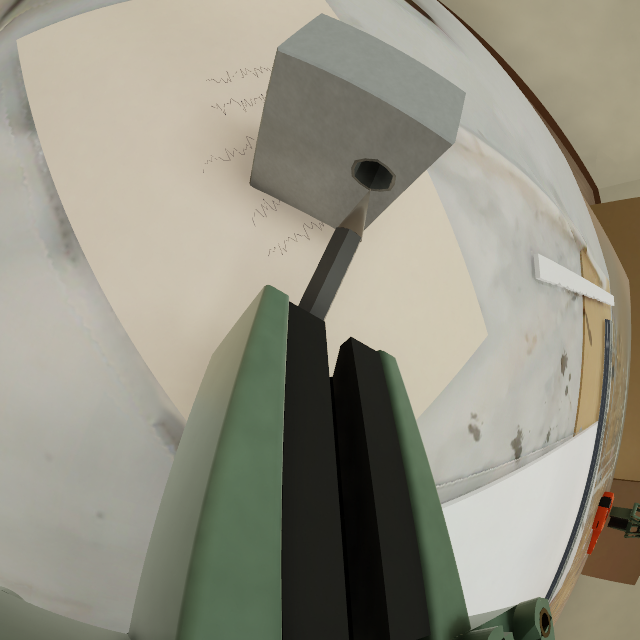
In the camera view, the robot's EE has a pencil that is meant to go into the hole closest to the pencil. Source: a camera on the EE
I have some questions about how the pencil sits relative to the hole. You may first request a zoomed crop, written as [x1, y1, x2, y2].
[290, 160, 440, 310]
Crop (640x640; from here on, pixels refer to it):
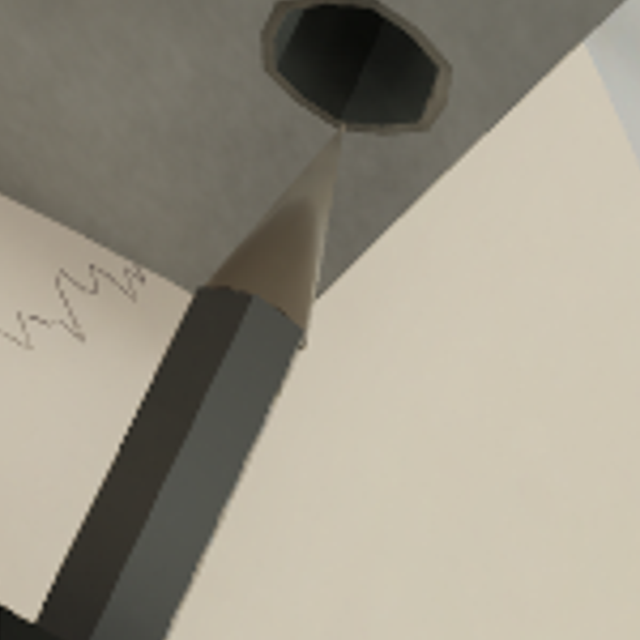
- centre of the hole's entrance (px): (354, 67)
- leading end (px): (345, 122)
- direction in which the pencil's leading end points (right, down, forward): [0.41, -0.89, 0.18]
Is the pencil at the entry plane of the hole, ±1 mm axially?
no
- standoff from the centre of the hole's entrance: 3 mm
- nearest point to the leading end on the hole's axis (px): (339, 100)
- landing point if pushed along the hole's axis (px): (360, 88)
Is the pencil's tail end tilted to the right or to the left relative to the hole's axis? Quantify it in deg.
left, 1°
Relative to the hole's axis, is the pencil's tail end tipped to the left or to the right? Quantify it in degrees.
left, 1°
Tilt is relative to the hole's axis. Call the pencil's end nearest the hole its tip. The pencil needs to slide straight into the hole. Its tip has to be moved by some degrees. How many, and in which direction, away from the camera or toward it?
4 degrees, away from the camera.
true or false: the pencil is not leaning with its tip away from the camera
true
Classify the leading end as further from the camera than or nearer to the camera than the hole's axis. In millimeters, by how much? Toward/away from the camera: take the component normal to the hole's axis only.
further, 2 mm
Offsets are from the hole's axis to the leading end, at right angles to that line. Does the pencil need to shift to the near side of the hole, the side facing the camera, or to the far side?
near
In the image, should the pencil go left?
Yes
